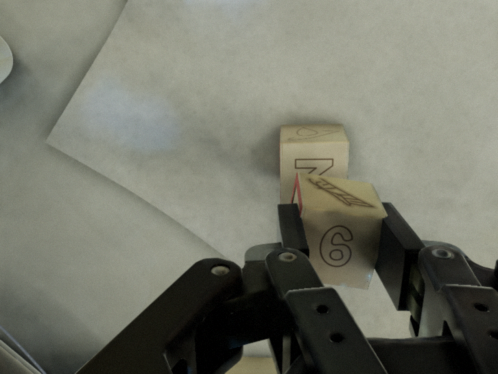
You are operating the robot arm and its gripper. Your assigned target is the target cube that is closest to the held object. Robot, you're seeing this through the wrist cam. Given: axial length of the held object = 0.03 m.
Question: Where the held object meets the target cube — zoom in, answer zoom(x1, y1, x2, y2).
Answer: zoom(240, 150, 400, 310)
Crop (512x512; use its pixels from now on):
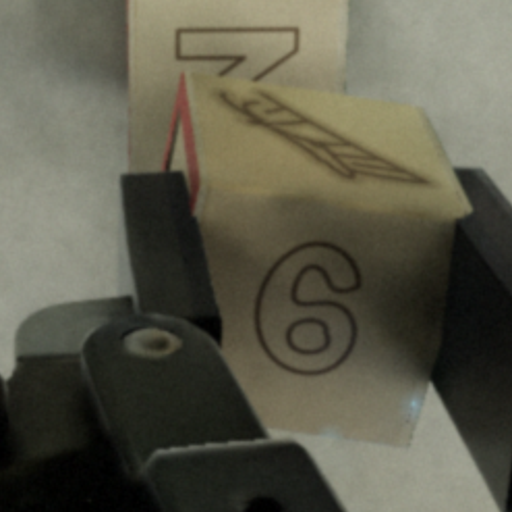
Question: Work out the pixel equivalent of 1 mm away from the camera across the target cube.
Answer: 6.8
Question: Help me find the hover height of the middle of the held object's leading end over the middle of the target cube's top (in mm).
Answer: 20 mm
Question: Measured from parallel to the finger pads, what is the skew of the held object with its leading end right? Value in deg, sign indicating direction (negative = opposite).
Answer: 3
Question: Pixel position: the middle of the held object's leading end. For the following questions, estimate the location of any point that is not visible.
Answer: x=275, y=192
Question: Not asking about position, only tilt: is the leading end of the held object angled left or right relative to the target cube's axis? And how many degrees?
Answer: left, 2°
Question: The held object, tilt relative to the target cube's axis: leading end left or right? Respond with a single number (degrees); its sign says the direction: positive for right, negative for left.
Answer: -2
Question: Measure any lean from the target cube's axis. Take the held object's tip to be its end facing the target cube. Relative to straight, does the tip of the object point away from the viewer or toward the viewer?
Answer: toward
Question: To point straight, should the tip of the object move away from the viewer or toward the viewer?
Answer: away
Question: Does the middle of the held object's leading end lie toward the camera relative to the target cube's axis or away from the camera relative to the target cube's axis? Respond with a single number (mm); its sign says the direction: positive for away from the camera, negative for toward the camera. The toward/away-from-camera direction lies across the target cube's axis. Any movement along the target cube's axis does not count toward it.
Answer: 8
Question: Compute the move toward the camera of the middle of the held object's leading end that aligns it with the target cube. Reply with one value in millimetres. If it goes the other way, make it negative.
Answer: 8
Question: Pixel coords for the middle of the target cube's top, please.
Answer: x=236, y=78
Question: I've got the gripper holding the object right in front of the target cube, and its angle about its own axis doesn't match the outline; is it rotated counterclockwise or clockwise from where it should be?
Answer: It's rotated 11° clockwise from where it should be.
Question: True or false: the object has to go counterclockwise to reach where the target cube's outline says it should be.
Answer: True.
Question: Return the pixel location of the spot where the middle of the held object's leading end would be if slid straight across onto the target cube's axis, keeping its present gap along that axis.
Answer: x=244, y=138
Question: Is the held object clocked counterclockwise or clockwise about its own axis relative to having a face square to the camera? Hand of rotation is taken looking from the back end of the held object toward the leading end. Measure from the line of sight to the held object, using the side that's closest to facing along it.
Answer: clockwise
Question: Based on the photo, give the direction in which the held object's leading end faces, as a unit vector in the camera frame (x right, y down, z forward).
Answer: [0.04, -0.42, 0.91]
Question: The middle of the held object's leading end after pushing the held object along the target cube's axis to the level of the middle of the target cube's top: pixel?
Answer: x=264, y=128
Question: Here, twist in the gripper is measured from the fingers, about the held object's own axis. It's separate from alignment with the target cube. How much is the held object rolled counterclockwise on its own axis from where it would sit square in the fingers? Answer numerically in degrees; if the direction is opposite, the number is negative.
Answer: -9
